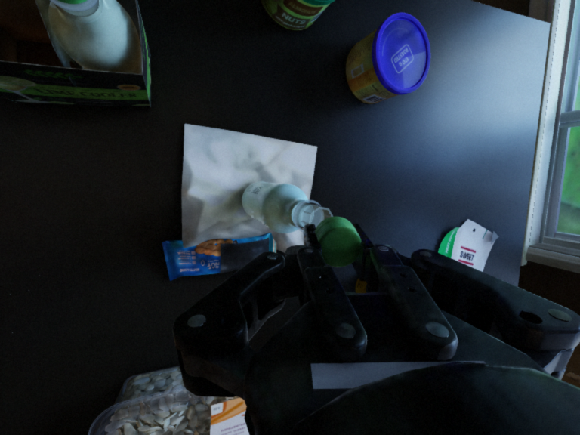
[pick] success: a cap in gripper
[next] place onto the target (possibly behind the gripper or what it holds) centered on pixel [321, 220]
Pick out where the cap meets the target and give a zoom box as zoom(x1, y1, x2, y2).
zoom(280, 170, 380, 270)
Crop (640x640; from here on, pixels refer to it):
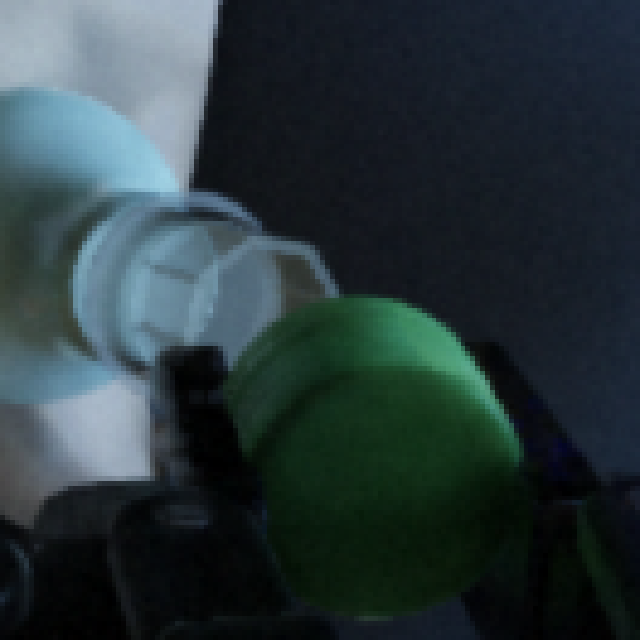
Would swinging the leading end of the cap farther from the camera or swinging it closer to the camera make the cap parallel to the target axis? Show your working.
Leading end at [348, 420]
10 mm back along its center line: [368, 463]
If it were straight, that would be at [408, 444]
The difference has a component of 25.2 px closer to the camera
At about 8.94 px/mm, that's 25.2 / 8.94 = 2.8 mm
Its back end leans asin(2.8 / 10) = 16° that way, so its leading end points farther from the camera
Answer: Closer
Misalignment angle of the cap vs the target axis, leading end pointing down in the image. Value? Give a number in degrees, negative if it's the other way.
-17
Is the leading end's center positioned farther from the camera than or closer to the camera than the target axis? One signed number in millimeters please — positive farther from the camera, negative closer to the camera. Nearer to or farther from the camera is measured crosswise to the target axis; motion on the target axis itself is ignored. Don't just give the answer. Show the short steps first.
Leading end at [348, 420], target at [264, 324]
Gap along the axis ≈ 25.3 mm
Pushed straight on, it lands at [223, 370]
Its miss has a component of 22.4 px closer to the camera
Scale that way ≈ 7.72 px/mm
Offset = 22.4 / 7.72 = 2.9 mm
Answer: -2.9
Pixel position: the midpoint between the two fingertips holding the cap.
[322, 431]
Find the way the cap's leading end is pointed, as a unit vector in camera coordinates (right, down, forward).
[-0.02, -0.32, 0.95]
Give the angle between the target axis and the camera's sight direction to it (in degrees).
32 deg
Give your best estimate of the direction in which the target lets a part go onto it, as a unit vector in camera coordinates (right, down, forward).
[-0.39, -0.16, 0.91]
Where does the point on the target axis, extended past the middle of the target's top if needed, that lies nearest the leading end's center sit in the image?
[394, 367]
